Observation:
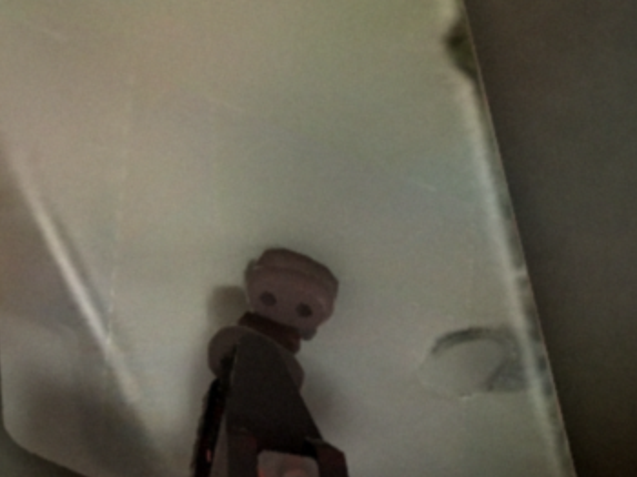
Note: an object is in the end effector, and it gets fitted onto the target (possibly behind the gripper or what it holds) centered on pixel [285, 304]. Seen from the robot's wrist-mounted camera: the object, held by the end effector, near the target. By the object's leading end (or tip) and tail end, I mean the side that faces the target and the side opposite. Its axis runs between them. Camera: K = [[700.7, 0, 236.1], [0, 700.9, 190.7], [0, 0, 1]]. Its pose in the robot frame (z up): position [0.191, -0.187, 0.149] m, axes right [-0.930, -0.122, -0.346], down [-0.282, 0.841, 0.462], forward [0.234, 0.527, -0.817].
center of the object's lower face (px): (261, 356)
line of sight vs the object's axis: 45.0°
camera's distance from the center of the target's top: 17.1 cm
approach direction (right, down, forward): [0.35, -0.46, 0.82]
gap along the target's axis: 18.6 mm
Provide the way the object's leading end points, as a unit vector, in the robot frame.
[-0.11, 0.04, -0.99]
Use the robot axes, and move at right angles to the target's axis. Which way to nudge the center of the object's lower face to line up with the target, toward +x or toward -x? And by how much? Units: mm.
0.3 mm +x
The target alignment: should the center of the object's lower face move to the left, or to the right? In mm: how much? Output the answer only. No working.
0.3 mm left
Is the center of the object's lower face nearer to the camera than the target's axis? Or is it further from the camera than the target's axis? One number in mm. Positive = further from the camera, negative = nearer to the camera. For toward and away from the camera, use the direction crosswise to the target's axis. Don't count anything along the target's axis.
0.1
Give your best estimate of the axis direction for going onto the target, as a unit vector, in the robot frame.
[0.00, 0.00, -1.00]
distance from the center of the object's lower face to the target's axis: 0.3 mm
